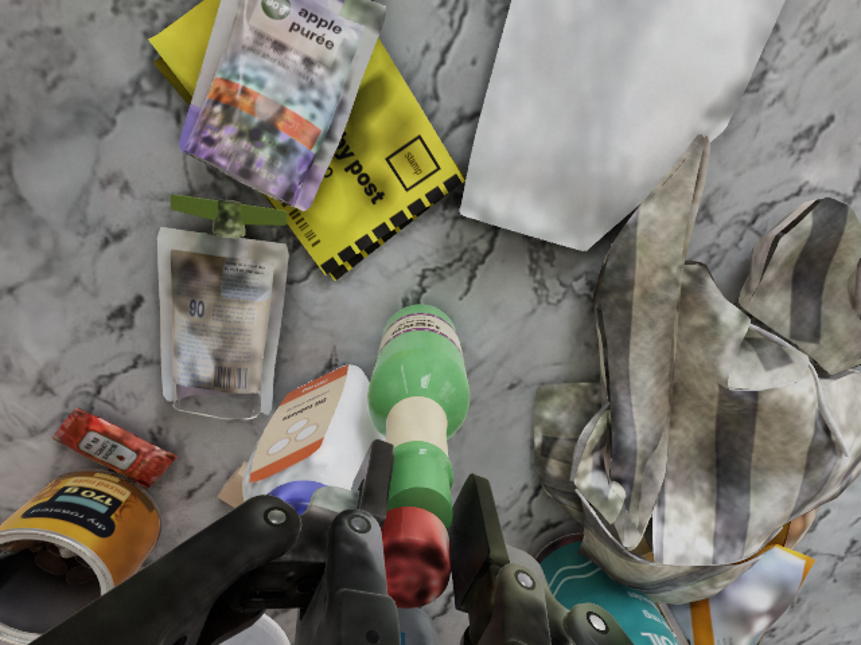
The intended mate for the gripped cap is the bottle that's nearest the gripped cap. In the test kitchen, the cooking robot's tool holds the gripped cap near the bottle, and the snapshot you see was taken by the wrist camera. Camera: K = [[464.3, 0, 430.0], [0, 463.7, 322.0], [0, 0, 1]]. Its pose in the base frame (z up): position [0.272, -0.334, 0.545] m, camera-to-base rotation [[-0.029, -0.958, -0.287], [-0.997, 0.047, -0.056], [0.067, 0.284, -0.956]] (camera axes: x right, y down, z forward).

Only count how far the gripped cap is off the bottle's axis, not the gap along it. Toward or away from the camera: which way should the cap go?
Toward the camera

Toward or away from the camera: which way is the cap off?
Away from the camera

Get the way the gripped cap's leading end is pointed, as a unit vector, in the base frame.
[-0.01, -0.08, -1.00]

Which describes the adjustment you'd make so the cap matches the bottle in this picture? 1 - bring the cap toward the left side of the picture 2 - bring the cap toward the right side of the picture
2

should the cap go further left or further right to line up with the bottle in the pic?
further right

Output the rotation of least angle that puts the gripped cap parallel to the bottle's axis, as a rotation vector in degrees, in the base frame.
[4, -1, 0]

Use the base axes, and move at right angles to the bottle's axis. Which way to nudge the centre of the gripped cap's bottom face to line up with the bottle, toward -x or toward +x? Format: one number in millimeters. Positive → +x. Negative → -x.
7.3

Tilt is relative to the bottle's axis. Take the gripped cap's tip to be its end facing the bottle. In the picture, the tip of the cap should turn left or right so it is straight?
left

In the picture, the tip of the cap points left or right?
right

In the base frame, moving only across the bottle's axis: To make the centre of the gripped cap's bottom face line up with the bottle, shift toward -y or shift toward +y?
-y

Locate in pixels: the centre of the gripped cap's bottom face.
(408, 540)

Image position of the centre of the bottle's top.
(417, 517)

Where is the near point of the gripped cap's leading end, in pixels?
(406, 506)

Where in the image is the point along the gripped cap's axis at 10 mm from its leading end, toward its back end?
(406, 566)

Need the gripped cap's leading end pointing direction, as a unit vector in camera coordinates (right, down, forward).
[0.01, -0.27, 0.96]

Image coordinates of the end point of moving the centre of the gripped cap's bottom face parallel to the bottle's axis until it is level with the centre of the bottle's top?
(408, 538)

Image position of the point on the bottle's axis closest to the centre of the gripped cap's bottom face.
(417, 519)
